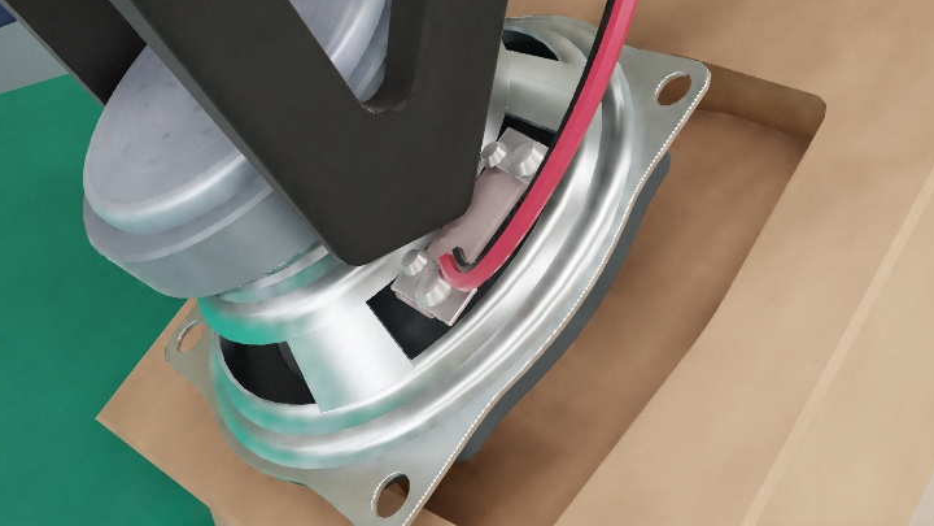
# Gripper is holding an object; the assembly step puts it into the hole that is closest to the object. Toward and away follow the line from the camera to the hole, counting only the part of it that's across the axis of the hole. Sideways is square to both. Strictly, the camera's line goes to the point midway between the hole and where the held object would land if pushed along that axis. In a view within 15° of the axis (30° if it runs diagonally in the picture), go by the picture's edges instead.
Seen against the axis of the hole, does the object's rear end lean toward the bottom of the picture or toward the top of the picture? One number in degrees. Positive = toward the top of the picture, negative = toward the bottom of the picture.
-1
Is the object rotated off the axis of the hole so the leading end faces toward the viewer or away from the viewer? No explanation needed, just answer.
away
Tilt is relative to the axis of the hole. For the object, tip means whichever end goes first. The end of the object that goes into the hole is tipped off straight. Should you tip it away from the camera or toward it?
toward
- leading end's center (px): (429, 236)
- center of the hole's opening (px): (532, 251)
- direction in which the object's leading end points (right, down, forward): [0.52, 0.58, 0.62]
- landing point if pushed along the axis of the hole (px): (500, 299)
